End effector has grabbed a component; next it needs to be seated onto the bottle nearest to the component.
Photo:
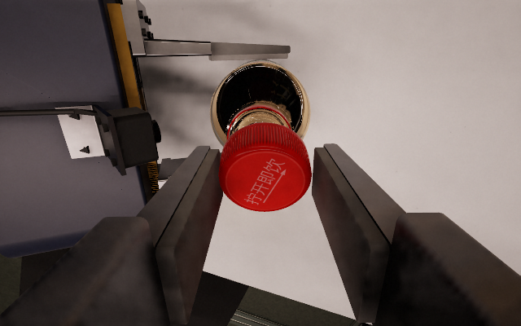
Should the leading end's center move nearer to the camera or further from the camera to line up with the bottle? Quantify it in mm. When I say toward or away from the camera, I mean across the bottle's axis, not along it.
Further, 2.6 mm
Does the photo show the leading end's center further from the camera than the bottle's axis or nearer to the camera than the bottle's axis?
Nearer
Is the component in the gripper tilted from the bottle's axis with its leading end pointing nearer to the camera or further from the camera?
Nearer
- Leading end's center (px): (264, 158)
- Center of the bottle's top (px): (259, 148)
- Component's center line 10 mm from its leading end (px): (265, 178)
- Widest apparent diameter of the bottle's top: 60 px
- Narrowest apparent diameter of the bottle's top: 56 px
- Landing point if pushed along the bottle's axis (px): (264, 142)
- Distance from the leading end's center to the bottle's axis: 3.2 mm
